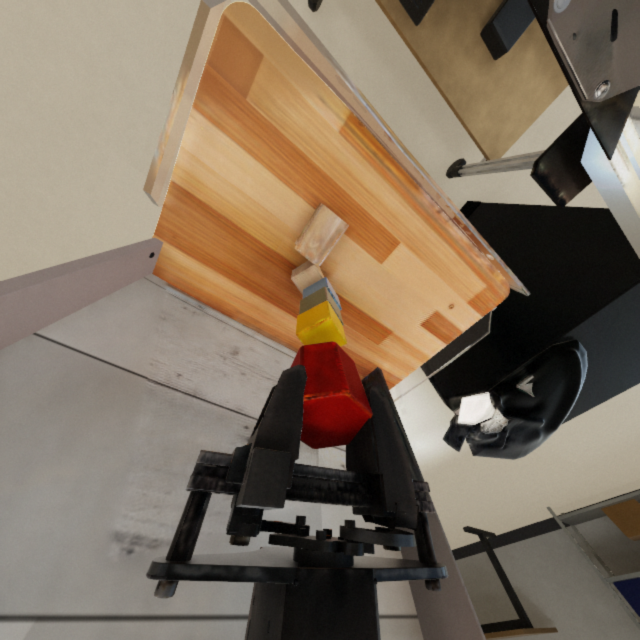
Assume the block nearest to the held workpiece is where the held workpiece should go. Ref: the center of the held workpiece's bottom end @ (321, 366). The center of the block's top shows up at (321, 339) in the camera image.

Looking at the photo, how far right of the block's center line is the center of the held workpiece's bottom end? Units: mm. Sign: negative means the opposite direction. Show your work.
Leading end at (321, 366), block at (321, 339)
Gap along the axis ≈ 26.2 mm
Pushed straight on, it lands at (319, 342)
Its miss has a component of 2.6 px left
Scale that way ≈ 1.34 px/mm
Offset = 2.6 / 1.34 = 1.9 mm
=> -1.9
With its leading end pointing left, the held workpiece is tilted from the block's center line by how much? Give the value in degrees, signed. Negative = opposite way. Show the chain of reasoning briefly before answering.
Leading end at (321, 366)
30 mm back along its center line: (326, 405)
If it were straight, that would be at (324, 407)
The difference has a component of 2.0 px right
At about 1.93 px/mm, that's 2.0 / 1.93 = 1.0 mm
Its rear end leans asin(1.0 / 30) = 2° that way, so its leading end points left
=> 2
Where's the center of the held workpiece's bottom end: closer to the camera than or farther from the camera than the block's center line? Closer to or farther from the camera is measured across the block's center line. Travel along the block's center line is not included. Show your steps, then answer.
Leading end at (321, 366), block at (321, 339)
Gap along the axis ≈ 26.2 mm
Pushed straight on, it lands at (319, 342)
Its miss has a component of 2.2 px farther from the camera
Scale that way ≈ 1.07 px/mm
Offset = 2.2 / 1.07 = 2.1 mm
=> Farther
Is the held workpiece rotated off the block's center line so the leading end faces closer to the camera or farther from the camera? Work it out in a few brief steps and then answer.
If it were straight, the held workpiece would be seen about 44° from end-on
It's seen about 41° from end-on
Its rear end leans 44 - 41 = 3° closer to the camera, so its leading end points farther from the camera
=> Farther
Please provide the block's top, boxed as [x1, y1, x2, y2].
[295, 317, 347, 359]
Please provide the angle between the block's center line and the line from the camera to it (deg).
37
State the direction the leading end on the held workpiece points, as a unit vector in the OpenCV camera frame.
[-0.08, -0.46, 0.88]
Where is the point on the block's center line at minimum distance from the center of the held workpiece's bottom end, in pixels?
(324, 364)
